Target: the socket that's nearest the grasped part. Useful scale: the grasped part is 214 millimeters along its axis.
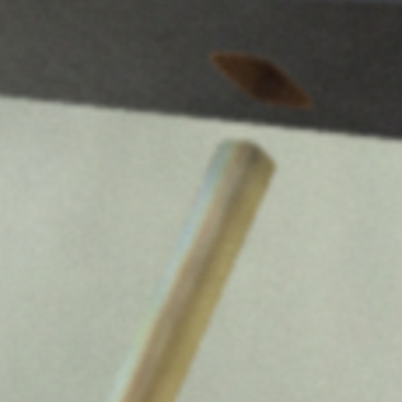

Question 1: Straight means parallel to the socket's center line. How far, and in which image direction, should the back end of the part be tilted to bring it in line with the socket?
3° to the left

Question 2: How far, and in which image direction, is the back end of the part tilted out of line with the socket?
3° to the right

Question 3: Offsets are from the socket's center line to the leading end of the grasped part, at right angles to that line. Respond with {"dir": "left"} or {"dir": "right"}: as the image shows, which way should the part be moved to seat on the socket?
{"dir": "left"}

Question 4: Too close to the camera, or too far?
Too far.

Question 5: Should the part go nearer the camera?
Yes

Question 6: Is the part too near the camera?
No
